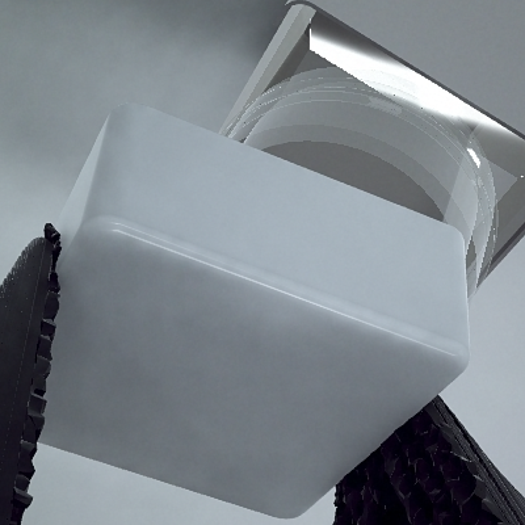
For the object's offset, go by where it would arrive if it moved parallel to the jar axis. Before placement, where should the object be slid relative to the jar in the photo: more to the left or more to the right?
It should be slid more to the right.

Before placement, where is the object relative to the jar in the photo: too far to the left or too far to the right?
It's too far to the left.

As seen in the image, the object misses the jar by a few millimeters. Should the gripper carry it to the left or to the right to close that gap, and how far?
To the right, 14 mm

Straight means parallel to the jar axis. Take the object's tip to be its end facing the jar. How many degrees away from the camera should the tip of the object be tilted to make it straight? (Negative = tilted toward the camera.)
9°

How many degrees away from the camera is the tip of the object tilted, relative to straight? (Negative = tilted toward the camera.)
-9°

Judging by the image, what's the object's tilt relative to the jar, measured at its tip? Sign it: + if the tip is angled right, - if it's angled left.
-16°
